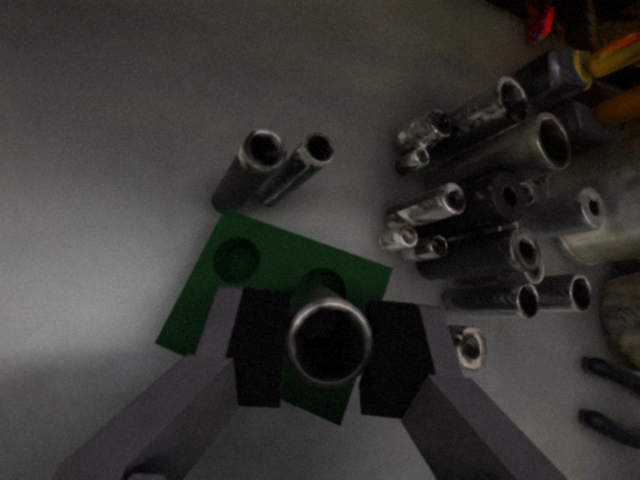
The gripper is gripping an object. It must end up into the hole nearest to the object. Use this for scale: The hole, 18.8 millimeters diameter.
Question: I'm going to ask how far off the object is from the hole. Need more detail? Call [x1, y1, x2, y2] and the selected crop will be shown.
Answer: [210, 220, 400, 410]
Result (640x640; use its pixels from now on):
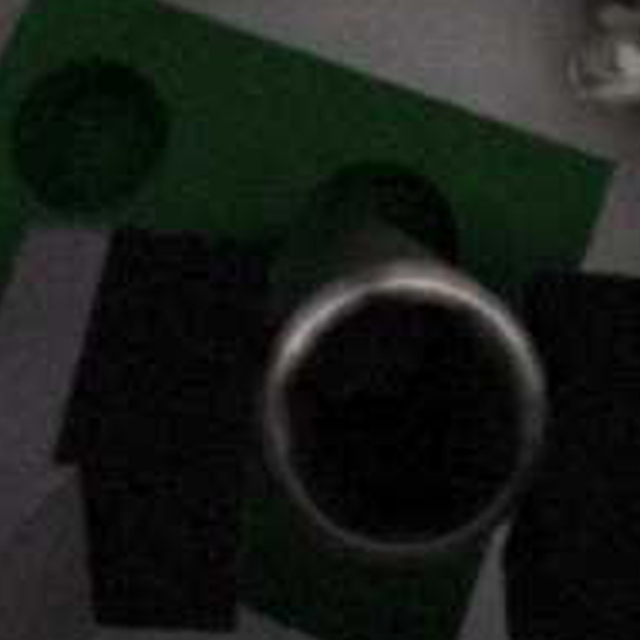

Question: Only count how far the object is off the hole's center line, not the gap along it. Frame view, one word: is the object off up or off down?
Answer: down

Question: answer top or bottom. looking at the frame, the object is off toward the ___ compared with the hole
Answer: bottom

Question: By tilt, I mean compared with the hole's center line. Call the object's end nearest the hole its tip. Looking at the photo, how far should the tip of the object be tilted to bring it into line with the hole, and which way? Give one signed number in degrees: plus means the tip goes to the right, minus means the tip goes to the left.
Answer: 7°

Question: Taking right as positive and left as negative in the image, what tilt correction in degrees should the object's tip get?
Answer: 7°

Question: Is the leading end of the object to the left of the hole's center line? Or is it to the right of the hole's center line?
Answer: left

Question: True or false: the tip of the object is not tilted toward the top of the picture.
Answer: False

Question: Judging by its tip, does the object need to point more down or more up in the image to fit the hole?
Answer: down
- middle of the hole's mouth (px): (375, 242)
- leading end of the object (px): (346, 289)
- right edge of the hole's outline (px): (459, 242)
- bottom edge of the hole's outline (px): (375, 328)
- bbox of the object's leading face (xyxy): [269, 212, 423, 368]
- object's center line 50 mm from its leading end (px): (386, 376)
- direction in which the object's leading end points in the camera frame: [-0.07, 0.08, 0.99]
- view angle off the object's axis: 7°
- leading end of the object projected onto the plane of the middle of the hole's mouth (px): (348, 293)
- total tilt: 17°
